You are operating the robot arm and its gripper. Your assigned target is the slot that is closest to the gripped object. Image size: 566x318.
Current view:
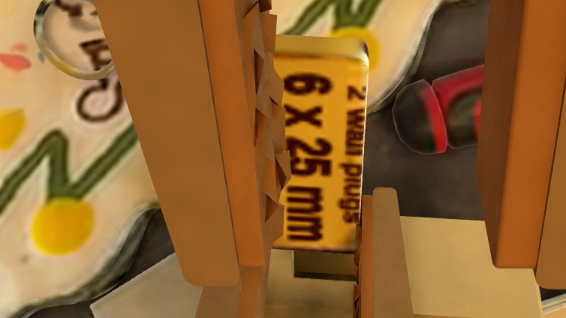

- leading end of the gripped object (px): [312, 240]
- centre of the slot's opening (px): [337, 261]
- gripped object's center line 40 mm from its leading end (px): [318, 54]
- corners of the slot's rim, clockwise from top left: [293, 240], [385, 246], [384, 283], [288, 277]
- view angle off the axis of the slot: 34 degrees
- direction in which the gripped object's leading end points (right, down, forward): [-0.04, 0.85, 0.52]
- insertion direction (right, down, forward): [-0.02, 0.72, 0.69]
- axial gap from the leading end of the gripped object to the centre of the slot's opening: 9.6 mm
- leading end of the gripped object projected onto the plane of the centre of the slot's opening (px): [312, 269]
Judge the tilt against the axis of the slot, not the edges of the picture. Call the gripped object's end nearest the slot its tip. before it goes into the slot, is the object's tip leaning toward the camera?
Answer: yes
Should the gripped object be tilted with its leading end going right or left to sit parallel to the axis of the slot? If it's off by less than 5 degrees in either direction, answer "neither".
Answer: neither
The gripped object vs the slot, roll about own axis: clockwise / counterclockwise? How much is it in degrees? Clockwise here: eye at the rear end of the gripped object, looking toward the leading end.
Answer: 0 degrees
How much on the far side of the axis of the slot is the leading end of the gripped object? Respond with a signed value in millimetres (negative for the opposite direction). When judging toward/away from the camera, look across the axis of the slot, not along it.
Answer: -1.8
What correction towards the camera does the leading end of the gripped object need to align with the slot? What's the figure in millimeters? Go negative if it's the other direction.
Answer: -1.8
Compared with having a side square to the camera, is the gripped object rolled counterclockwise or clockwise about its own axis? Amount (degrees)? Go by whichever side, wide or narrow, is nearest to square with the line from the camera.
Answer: clockwise, 3 degrees
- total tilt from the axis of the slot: 13 degrees
